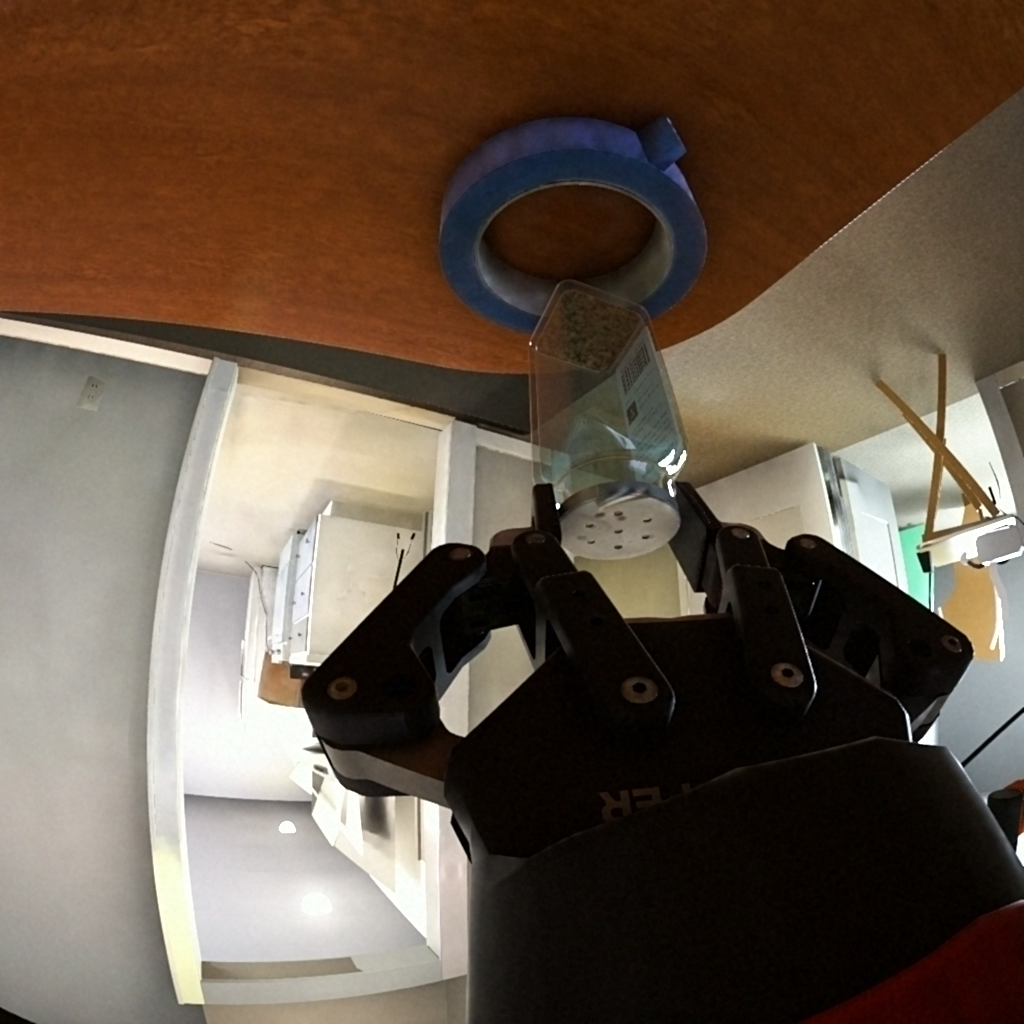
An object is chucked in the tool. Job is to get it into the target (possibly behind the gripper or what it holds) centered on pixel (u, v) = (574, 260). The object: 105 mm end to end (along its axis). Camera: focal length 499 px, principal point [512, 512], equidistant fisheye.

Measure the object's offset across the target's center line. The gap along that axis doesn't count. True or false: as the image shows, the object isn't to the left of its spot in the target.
True

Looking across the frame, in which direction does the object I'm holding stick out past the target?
To the right.

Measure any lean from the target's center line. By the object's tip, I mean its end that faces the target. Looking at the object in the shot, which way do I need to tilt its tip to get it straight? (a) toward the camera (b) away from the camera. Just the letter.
a

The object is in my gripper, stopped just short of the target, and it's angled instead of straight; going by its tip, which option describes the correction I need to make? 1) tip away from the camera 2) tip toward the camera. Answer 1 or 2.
2

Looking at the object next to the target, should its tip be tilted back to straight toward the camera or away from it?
Its tip should be tilted back toward the camera.

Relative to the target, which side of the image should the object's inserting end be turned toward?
Right

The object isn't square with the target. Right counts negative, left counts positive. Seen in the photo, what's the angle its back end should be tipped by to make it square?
2°

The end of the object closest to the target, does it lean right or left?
It leans left.

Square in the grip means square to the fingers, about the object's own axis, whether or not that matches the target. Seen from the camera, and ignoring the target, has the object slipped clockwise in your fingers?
Yes

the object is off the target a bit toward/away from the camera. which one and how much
away, 33.1 mm

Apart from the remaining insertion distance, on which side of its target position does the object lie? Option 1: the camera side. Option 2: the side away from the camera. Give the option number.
2

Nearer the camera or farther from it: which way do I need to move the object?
Nearer the camera.
